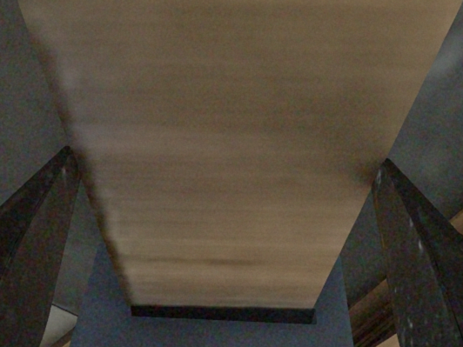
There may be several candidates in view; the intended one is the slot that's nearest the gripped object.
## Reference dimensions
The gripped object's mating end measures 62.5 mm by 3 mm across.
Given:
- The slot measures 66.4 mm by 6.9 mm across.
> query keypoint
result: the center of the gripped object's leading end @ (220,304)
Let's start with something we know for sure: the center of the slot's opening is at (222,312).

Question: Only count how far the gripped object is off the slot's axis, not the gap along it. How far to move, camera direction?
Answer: 2 mm away from the camera.

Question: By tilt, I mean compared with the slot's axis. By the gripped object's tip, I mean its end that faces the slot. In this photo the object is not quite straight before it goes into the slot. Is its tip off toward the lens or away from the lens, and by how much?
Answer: Away from the lens, 15°

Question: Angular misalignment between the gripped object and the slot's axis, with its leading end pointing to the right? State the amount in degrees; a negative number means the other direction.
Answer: -1

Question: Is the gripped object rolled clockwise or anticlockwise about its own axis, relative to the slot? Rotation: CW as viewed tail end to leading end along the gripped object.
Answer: Anticlockwise
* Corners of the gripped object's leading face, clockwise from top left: (127,297), (310,302), (311,311), (126,305)
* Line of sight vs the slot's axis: 35°
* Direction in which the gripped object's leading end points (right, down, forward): [-0.07, 0.52, 0.85]
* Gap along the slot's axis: 7 mm
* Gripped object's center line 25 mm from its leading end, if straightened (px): (221,255)
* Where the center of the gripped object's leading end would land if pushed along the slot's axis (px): (219,317)
